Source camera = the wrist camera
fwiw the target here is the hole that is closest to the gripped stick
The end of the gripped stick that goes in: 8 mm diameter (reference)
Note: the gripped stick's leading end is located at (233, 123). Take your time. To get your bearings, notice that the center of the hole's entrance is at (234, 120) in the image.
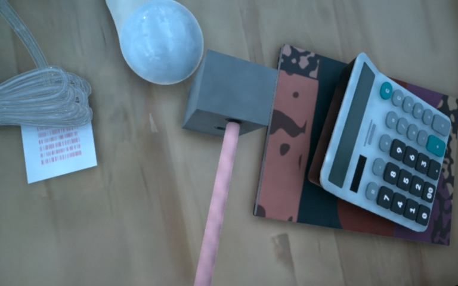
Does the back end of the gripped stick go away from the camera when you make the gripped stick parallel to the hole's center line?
Yes
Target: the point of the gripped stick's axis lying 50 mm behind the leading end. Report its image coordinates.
(217, 207)
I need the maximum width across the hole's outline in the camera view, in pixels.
16 px
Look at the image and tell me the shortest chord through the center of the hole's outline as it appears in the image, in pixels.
3 px
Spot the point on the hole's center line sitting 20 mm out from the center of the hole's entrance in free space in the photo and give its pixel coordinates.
(228, 153)
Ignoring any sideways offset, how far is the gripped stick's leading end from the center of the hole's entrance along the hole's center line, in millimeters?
1.6 mm
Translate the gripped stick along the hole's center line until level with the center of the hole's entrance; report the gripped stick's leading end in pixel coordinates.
(234, 121)
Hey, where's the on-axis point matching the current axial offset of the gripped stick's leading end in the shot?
(234, 123)
